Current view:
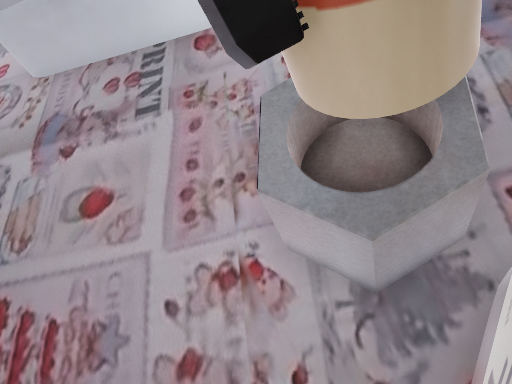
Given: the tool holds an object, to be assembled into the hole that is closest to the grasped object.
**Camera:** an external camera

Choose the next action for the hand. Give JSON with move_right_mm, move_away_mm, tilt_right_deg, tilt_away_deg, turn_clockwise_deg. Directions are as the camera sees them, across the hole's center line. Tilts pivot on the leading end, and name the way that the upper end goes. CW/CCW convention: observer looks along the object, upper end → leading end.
{"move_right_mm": -4.2, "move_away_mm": 4.0, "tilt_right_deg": 6, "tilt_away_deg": -9, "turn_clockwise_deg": 0}
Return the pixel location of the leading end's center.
(379, 56)
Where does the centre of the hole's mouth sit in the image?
(360, 125)
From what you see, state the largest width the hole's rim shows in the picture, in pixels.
157 px
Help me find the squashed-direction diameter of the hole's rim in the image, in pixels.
122 px
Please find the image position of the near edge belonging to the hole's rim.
(363, 192)
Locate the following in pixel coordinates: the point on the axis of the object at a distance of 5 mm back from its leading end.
(375, 30)
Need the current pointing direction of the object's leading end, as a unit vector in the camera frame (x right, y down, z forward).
[0.35, 0.60, 0.72]
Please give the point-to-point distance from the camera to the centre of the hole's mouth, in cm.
10.1 cm
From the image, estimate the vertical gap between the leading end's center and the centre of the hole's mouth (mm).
24 mm
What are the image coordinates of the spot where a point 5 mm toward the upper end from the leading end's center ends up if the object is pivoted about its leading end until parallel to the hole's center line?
(379, 33)
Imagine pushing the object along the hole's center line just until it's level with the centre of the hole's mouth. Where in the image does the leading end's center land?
(381, 139)
